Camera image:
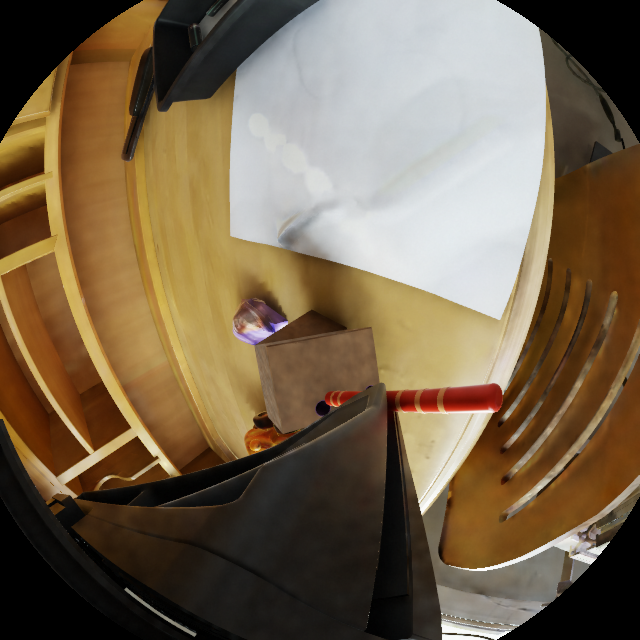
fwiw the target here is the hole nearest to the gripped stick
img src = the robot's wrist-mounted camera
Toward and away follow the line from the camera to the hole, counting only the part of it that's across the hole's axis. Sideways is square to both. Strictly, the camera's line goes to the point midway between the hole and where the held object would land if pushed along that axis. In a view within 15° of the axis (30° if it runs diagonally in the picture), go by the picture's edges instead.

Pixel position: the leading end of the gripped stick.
(330, 398)

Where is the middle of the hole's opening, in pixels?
(323, 408)

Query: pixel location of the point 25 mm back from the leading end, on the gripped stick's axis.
(358, 399)

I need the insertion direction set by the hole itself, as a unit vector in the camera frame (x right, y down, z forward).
[-0.42, 0.09, 0.90]

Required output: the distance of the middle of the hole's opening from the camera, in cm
13.7 cm

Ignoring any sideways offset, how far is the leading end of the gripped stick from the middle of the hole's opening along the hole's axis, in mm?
9.7 mm

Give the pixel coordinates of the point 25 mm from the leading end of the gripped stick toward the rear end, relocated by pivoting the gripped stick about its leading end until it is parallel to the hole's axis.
(357, 409)

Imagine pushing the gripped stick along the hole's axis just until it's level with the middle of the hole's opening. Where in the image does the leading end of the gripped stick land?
(321, 394)

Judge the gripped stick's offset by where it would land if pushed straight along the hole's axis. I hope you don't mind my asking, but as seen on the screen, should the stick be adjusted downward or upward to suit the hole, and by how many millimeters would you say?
Downward, 6.2 mm

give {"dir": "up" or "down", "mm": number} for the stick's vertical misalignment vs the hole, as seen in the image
{"dir": "up", "mm": 6.2}

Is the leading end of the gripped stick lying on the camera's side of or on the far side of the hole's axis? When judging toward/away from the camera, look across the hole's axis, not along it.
Camera's side

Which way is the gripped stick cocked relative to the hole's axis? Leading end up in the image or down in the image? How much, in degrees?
9° down

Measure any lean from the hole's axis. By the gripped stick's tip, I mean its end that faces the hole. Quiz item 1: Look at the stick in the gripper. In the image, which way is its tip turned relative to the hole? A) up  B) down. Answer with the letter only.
B
